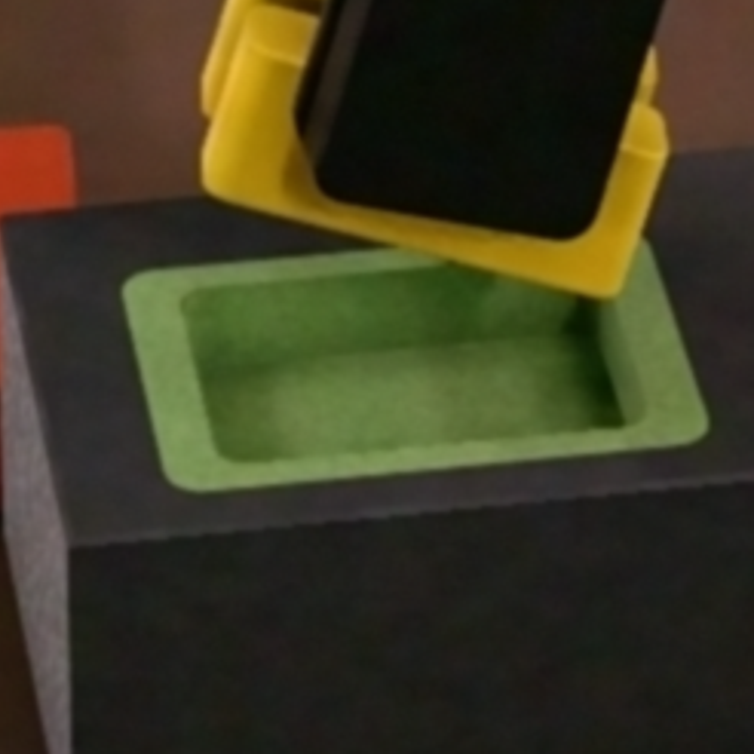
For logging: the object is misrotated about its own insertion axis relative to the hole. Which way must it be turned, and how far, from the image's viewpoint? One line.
counterclockwise 9.3 degrees
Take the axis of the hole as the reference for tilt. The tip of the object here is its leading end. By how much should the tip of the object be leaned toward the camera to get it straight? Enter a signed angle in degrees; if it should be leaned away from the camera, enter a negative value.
-10.0°
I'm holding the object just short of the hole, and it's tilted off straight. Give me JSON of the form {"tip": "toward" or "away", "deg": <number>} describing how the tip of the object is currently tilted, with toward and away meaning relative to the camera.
{"tip": "toward", "deg": 10.0}
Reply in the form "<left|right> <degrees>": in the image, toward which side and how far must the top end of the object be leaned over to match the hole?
left 16.5
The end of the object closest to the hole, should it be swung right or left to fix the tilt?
It should be swung right.
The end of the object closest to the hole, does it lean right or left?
It leans left.
